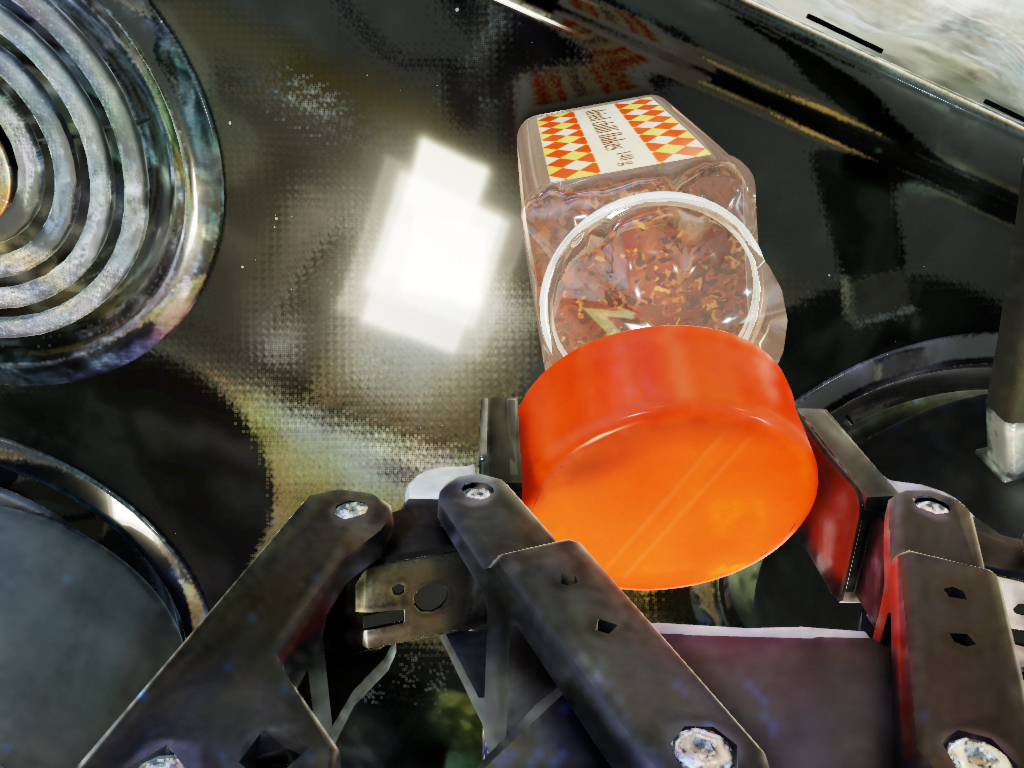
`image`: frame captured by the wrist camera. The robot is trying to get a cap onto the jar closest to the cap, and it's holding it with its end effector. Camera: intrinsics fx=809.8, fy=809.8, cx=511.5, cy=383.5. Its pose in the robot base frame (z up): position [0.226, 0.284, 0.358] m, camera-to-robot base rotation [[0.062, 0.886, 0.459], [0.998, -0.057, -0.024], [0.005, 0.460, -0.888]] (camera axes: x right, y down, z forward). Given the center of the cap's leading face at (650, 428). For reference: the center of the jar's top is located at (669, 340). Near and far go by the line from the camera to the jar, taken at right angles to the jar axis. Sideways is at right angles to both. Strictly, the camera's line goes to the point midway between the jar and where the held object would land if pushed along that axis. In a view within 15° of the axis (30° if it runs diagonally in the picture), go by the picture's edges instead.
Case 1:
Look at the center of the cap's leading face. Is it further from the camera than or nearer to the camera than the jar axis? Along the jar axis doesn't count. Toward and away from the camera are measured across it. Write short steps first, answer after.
Leading end at (650, 428), jar at (669, 340)
Gap along the axis ≈ 15.9 mm
Pushed straight on, it lands at (639, 392)
Its miss has a component of 37.9 px further from the camera
Scale that way ≈ 4.04 px/mm
Offset = 37.9 / 4.04 = 9.4 mm
Answer: Further
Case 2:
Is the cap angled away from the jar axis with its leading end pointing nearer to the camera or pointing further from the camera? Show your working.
Leading end at (650, 428)
20 mm back along its center line: (667, 506)
If it were straight, that would be at (667, 483)
The difference has a component of 23.6 px further from the camera
At about 4.42 px/mm, that's 23.6 / 4.42 = 5.3 mm
Its tail end leans asin(5.3 / 20) = 15° that way, so its leading end points nearer to the camera
Answer: Nearer
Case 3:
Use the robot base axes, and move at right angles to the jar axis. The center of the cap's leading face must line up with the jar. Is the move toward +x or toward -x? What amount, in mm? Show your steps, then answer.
Move to the right ≈ 10.0 mm, along [-0.32, 0.95, 0.00]
Move further from the camera ≈ -9.4 mm, along [0.95, 0.32, 0.00]
x: 10.0 × -0.32 + -9.4 × 0.95 = -12.1 mm
Answer: 12.1 mm -x
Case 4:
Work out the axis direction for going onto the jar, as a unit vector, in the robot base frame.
[0.00, 0.00, -1.00]
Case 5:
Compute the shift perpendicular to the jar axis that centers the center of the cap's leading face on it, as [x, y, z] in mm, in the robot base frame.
[-12.1, 6.4, 0.0]
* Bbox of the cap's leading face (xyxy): [512, 323, 790, 512]
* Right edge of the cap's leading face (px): (789, 389)
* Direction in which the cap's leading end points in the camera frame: [-0.03, -0.69, 0.73]
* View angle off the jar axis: 27°
